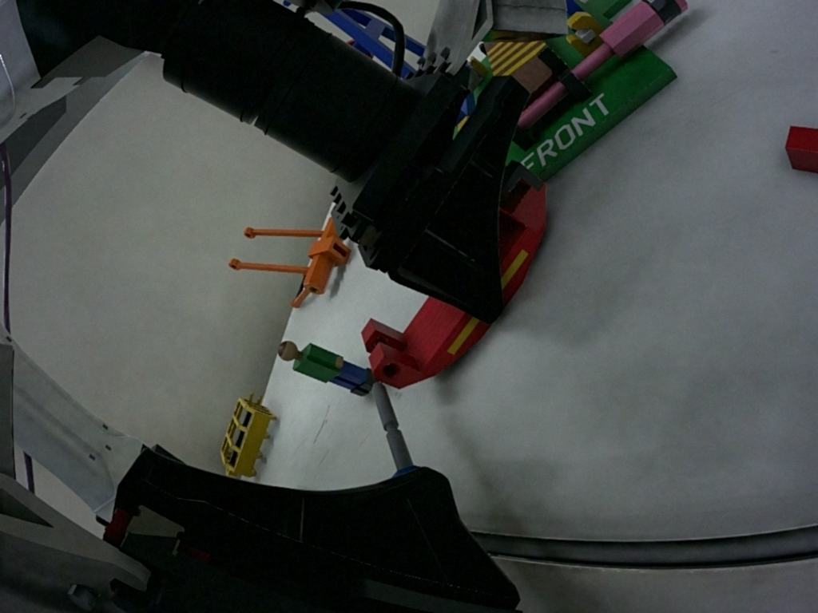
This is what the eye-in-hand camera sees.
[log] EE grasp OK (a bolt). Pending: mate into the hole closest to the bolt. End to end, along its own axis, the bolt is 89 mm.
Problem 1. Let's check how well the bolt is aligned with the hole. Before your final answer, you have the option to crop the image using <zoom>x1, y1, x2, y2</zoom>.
<zoom>330, 300, 460, 430</zoom>
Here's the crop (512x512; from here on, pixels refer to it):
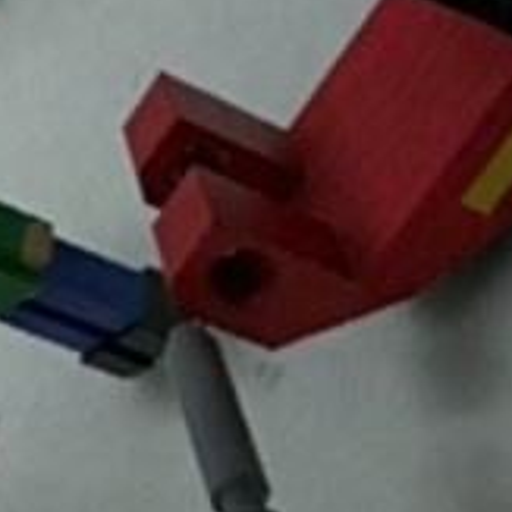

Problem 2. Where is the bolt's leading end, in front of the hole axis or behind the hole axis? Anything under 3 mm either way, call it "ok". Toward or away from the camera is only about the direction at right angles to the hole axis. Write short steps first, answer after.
Leading end at (186, 335), hole at (200, 172)
Gap along the axis ≈ 29.4 mm
Pushed straight in, it lands at (149, 221)
Its miss has a component of 29.8 px away from the viewer
Scale that way ≈ 5.24 px/mm
Offset = 29.8 / 5.24 = 5.7 mm
Answer: Behind

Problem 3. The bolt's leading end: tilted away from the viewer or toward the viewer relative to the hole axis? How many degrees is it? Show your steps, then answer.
If it were straight, the bolt would be seen about 40° from end-on
It's seen about 39° from end-on
Its rear end leans 40 - 39 = 1° toward the viewer, so its leading end points away from the viewer
Answer: Away, 1°

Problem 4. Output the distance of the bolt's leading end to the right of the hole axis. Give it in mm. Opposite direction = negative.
-10.0

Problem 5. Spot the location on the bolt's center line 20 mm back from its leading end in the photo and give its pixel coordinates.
(216, 425)

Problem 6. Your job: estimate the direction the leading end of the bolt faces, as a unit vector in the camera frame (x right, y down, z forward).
[-0.26, -0.45, 0.86]

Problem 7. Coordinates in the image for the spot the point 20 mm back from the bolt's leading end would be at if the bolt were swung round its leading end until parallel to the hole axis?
(216, 426)
